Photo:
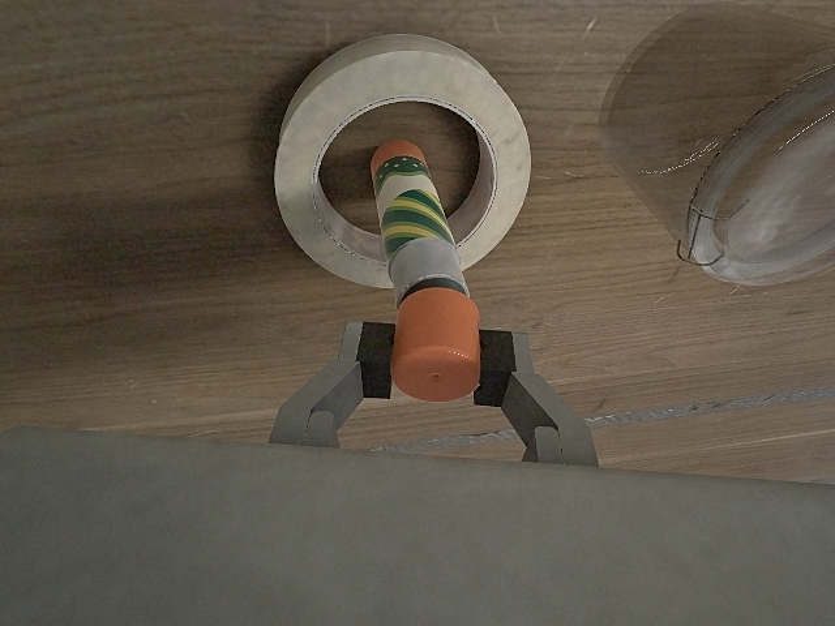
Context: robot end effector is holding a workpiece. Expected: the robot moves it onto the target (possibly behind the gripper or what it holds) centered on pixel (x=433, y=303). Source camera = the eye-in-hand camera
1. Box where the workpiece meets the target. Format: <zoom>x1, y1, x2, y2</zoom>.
<zoom>340, 230, 520, 410</zoom>
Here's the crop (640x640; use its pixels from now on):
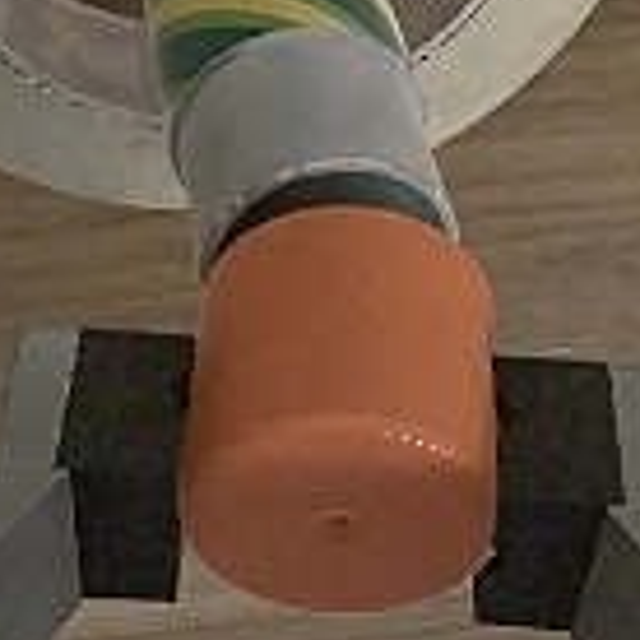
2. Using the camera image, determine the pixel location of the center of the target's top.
(330, 262)
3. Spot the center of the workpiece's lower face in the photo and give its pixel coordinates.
(346, 313)
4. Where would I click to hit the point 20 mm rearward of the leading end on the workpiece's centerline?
(341, 486)
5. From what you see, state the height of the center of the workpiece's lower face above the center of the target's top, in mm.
5.2 mm
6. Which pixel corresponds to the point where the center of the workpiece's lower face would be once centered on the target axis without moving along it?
(341, 302)
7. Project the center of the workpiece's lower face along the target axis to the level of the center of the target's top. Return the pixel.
(336, 273)
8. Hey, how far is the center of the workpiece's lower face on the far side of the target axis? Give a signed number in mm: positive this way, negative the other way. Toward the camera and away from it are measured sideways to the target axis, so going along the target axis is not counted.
1.6
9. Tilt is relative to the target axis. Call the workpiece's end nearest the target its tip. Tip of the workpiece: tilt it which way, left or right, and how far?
12° to the left
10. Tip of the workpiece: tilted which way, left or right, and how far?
12° to the right
